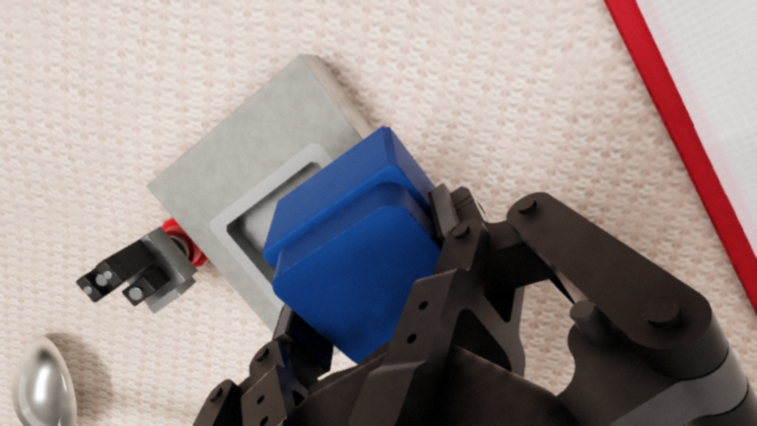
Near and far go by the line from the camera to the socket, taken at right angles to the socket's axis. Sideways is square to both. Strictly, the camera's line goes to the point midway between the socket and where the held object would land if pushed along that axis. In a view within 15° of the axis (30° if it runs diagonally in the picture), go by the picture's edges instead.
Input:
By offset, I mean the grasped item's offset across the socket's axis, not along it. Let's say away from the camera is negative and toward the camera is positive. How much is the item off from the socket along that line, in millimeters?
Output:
+38 mm

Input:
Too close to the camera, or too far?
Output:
Too close.

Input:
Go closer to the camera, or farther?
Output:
Farther.

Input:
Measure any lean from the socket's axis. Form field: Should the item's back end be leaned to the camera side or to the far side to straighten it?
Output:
The back end should be leaned 6° to the camera side.

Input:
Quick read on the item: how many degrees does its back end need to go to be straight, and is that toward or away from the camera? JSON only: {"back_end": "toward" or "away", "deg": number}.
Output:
{"back_end": "toward", "deg": 6}

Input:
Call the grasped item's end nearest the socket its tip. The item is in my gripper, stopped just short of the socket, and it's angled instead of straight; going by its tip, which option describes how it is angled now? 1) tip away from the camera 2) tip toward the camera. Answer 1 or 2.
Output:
2

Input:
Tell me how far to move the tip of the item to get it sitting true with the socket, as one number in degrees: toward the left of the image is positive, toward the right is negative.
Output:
-15°

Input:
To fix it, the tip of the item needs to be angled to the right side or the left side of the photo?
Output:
It needs to be angled to the right side.

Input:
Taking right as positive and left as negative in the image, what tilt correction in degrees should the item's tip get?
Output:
15°

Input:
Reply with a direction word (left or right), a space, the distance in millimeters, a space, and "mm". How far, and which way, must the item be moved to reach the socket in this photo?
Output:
left 18 mm

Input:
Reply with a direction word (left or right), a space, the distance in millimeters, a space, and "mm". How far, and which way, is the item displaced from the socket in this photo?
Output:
right 18 mm

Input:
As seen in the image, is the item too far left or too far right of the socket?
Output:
Too far right
